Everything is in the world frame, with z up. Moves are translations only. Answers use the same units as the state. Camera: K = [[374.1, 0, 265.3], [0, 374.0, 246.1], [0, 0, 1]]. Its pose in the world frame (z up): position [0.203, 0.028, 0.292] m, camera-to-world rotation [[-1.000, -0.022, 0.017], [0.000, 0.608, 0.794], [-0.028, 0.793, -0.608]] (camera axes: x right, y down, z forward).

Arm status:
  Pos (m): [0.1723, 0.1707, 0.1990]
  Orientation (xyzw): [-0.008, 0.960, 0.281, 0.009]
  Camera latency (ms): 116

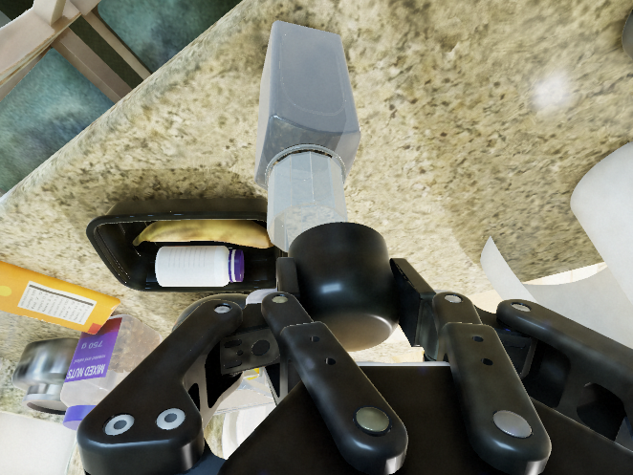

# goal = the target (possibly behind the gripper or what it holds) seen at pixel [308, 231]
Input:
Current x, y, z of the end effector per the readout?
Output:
[0.1723, 0.1707, 0.1990]

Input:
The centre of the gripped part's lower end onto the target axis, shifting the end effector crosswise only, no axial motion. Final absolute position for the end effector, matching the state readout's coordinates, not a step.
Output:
[0.1854, 0.1697, 0.1990]
